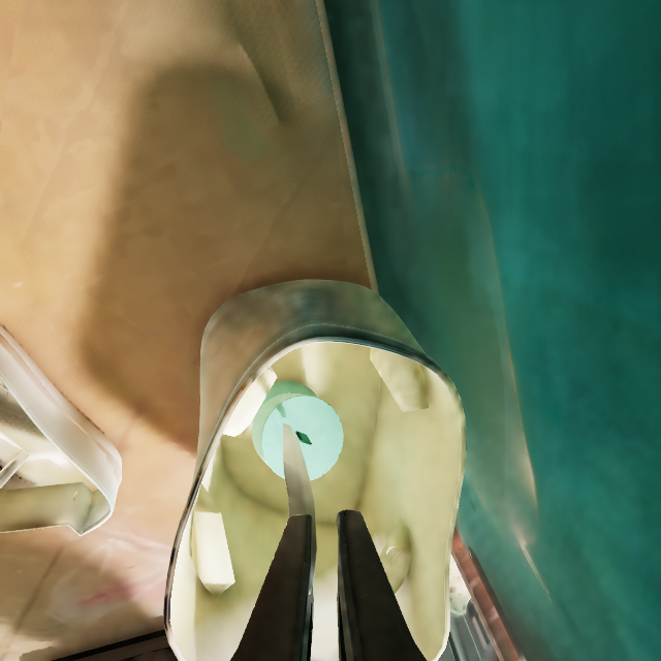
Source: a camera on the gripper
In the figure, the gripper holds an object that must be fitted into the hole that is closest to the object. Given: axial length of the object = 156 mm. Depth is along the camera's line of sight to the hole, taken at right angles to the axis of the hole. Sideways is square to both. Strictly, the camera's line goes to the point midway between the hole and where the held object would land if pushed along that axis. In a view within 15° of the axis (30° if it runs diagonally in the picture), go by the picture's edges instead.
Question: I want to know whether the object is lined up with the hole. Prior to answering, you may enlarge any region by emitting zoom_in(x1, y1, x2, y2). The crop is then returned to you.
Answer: zoom_in(210, 360, 320, 470)
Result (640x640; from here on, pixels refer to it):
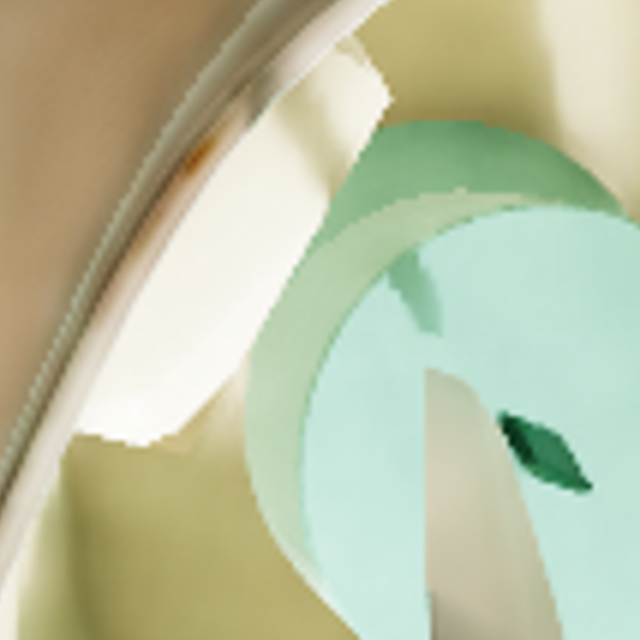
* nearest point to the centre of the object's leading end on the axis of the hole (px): (553, 459)
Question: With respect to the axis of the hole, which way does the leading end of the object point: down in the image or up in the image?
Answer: up
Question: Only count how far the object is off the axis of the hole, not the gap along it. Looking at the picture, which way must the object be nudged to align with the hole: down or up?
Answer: Down
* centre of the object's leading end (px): (460, 390)
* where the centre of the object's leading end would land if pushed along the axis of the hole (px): (452, 386)
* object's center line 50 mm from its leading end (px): (475, 506)
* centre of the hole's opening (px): (544, 454)
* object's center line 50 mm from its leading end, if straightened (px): (617, 467)
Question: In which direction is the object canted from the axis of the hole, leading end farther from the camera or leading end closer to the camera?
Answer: farther
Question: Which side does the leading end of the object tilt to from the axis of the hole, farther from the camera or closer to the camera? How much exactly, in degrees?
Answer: farther, 9°
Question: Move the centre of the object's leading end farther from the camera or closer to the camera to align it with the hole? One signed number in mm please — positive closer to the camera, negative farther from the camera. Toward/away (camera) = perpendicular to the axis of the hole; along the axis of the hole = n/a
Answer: -10.7
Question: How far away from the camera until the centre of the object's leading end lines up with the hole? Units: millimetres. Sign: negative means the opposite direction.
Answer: 10.7
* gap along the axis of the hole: 3.4 mm
